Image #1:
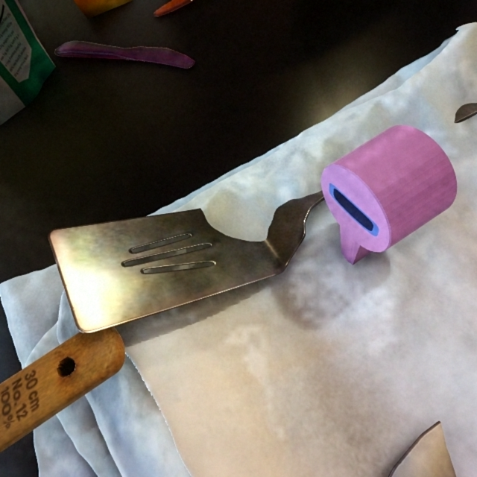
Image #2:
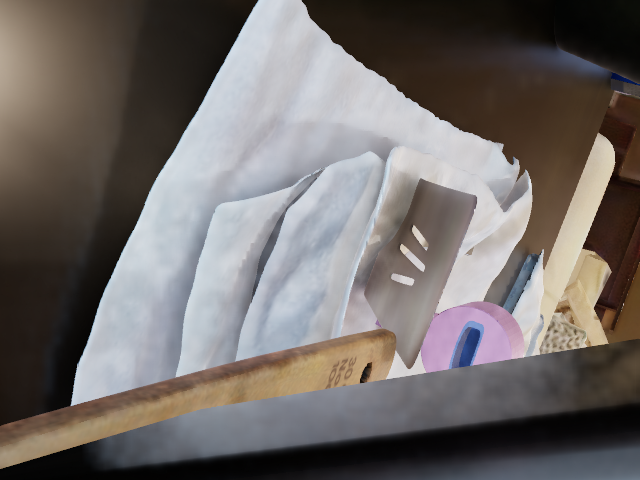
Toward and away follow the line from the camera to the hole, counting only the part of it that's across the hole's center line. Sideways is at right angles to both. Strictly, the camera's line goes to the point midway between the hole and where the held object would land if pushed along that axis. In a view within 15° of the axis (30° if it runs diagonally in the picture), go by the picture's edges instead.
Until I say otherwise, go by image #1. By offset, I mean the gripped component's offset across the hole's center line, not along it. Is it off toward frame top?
Yes
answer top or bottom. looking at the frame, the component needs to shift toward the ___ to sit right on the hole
bottom
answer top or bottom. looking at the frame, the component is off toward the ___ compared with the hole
top
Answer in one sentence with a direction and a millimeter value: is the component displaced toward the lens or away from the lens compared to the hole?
It is displaced 7.9 mm away from the lens.
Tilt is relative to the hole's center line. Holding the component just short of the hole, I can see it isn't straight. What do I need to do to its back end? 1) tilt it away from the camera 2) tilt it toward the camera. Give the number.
2
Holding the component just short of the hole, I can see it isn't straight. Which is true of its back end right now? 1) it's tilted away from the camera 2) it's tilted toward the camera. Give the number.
1
